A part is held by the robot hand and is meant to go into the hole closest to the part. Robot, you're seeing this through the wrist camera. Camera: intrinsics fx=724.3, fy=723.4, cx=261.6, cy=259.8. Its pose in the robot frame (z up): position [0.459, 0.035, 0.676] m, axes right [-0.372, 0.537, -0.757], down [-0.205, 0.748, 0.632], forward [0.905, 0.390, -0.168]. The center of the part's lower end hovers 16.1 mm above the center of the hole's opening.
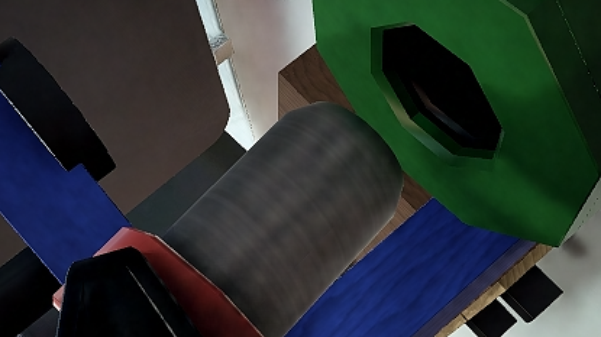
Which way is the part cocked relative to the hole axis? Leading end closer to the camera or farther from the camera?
Farther
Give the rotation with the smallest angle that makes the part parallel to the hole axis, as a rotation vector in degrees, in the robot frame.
[5, 5, 0]
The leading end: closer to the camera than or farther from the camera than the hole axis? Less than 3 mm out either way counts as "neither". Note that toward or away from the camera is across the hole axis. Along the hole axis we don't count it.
neither
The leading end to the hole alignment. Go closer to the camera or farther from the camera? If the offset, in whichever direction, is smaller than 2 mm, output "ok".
ok
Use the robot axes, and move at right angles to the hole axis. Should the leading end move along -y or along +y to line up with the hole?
+y
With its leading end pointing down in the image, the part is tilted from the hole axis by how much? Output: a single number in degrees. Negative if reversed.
-6
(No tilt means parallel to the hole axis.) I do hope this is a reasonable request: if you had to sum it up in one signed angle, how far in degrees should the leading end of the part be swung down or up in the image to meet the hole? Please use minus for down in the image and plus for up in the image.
-6°
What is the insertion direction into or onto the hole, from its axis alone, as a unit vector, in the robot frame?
[0.00, 0.00, -1.00]
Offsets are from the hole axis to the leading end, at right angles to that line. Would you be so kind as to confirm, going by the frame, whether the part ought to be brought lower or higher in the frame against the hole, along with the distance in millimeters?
Lower, 1.9 mm
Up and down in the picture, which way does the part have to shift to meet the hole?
Down
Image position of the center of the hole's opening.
[432, 100]
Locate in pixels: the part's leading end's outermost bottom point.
[401, 193]
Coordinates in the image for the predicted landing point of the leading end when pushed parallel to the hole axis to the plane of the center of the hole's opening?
[424, 92]
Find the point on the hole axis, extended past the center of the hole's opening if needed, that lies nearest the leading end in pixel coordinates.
[363, 156]
